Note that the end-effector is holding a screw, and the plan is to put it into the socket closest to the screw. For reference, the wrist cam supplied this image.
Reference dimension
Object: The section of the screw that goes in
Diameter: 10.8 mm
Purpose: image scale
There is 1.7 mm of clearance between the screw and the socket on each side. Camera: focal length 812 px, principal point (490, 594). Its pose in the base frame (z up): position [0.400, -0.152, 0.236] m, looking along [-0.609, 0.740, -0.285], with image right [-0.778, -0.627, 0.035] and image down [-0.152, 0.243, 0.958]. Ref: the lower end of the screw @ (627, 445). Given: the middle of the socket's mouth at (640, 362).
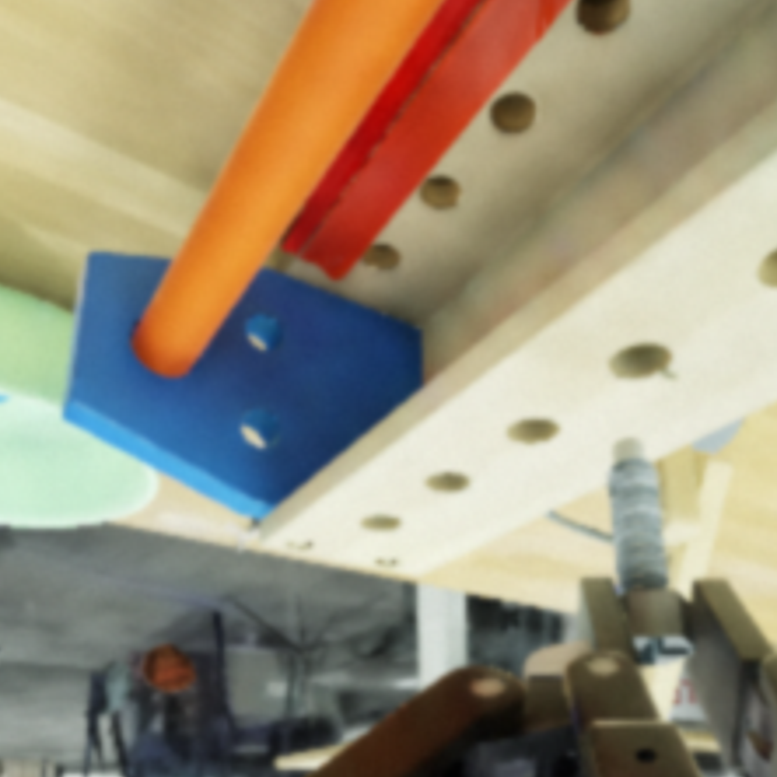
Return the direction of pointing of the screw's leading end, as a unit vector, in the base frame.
[-0.10, 0.11, -0.99]

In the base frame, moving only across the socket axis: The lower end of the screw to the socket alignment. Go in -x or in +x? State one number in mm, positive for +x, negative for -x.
0.6
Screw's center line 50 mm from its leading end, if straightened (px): (647, 656)

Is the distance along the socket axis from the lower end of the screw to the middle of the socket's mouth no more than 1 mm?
No

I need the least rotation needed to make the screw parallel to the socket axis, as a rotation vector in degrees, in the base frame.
[-6, -6, 0]

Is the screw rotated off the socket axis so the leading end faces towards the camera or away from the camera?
Away
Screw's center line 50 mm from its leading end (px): (650, 646)

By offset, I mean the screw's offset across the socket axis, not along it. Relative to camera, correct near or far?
Near
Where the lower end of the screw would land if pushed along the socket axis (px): (621, 375)
